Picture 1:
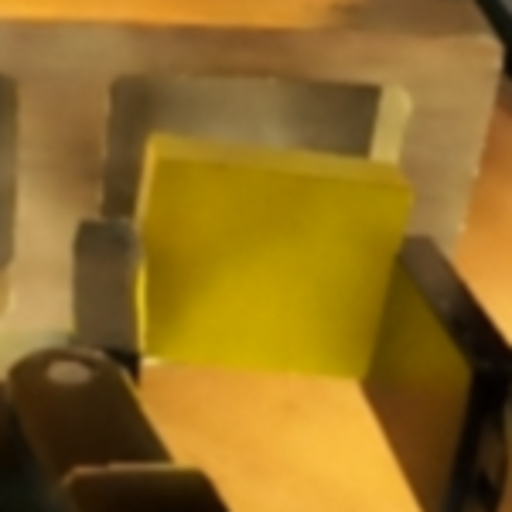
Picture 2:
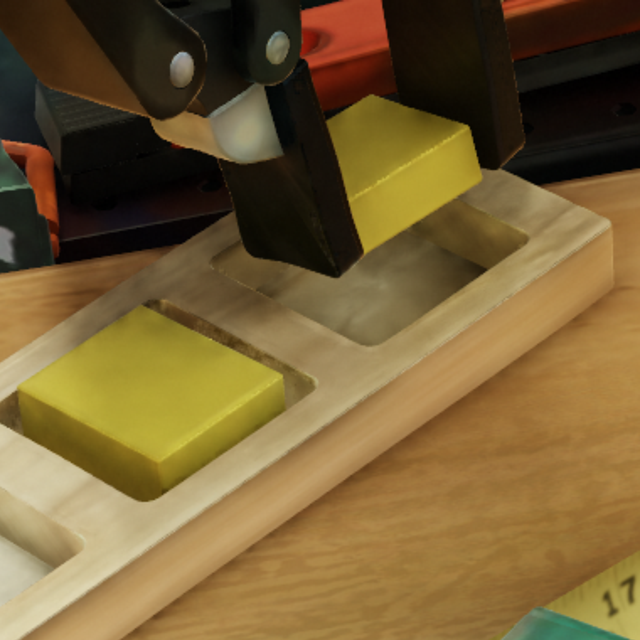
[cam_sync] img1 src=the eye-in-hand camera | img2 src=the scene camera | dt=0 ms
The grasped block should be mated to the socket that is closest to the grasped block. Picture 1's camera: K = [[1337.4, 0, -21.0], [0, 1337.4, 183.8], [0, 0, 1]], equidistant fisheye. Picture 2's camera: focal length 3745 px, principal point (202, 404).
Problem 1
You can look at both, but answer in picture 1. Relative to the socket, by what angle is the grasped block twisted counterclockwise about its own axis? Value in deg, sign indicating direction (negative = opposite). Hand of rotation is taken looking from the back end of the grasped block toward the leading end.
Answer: -5

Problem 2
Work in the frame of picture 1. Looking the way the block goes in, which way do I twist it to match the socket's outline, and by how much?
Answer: Counterclockwise, 5°

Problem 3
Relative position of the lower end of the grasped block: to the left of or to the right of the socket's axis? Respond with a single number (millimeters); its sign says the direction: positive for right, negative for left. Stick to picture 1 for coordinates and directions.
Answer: -0.3

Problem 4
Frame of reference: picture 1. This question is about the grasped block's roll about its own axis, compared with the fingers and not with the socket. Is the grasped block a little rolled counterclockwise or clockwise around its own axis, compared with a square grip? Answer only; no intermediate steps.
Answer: clockwise

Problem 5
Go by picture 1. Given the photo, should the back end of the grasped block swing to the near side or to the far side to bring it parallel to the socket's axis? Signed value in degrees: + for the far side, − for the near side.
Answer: 11

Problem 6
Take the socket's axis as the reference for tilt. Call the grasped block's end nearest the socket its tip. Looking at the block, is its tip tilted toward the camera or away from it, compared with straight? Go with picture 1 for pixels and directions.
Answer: away

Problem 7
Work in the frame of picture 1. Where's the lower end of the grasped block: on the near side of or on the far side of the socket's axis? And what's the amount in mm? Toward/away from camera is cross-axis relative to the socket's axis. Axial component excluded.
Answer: 0.3 mm to the near side

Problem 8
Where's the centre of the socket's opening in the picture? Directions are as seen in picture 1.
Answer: (246, 207)

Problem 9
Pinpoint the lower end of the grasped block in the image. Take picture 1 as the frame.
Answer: (254, 242)

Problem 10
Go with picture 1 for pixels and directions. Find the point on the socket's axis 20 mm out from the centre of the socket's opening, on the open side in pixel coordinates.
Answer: (270, 295)

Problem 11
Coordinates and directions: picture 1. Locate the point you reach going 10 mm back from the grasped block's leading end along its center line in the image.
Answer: (266, 274)

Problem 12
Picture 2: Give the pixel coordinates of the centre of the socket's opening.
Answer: (369, 251)

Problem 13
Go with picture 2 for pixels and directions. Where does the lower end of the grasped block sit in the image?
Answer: (363, 207)

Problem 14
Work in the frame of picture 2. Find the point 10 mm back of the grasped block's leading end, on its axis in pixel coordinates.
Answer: (349, 154)

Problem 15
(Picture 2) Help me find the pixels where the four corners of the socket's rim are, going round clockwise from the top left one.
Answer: (203, 265), (367, 159), (536, 237), (372, 350)

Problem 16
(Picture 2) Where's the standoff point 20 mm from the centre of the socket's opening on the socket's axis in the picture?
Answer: (360, 149)

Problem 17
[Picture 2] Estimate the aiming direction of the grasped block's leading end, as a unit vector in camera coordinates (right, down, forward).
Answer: [0.25, 0.84, 0.48]

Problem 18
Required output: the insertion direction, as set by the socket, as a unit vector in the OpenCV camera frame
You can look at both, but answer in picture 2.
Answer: [0.10, 0.80, 0.60]

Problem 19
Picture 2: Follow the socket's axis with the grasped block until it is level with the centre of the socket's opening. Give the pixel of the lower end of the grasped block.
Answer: (367, 251)

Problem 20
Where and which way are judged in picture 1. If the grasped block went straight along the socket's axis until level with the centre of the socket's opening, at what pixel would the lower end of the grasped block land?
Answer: (244, 205)

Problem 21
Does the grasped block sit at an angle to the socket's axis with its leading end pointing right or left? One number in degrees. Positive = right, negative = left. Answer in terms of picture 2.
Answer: 9

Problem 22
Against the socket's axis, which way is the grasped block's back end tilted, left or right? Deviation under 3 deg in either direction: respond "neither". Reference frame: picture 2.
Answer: left
